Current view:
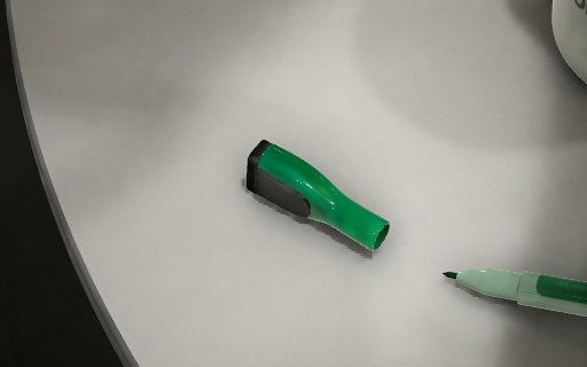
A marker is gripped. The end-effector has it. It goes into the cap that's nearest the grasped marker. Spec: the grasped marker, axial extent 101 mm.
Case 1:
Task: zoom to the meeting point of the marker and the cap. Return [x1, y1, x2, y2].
[340, 147, 560, 367]
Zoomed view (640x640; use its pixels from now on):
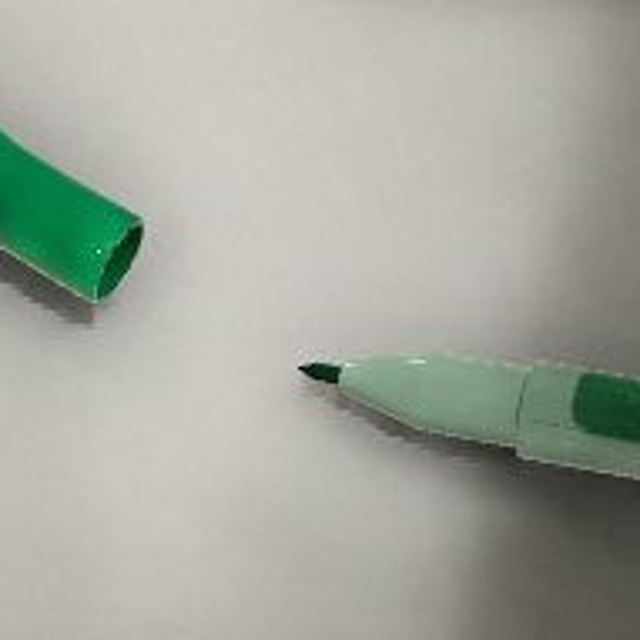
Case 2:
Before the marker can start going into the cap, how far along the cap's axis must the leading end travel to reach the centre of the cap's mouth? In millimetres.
20.9 mm
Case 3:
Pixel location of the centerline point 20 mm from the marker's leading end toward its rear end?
(482, 400)
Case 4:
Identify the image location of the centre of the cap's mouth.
(119, 261)
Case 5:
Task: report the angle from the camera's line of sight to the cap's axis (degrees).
76
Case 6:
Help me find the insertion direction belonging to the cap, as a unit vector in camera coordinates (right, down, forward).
[-0.83, -0.48, 0.30]
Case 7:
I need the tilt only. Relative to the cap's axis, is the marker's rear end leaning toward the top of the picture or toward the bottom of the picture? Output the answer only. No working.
up
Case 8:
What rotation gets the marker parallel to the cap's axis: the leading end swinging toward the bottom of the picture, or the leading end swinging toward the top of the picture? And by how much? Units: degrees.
20 degrees up
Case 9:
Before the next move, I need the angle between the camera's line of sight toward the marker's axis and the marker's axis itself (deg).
78
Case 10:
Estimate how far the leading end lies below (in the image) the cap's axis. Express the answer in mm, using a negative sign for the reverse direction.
0.4
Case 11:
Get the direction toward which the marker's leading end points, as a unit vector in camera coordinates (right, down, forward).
[-0.95, -0.16, 0.29]
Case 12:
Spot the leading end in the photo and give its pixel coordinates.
(295, 367)
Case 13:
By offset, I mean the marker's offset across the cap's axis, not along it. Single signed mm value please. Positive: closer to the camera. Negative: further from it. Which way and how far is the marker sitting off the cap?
-5.1
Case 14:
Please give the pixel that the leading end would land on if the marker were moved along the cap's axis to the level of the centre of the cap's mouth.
(127, 271)
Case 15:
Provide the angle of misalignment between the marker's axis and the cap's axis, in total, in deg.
20
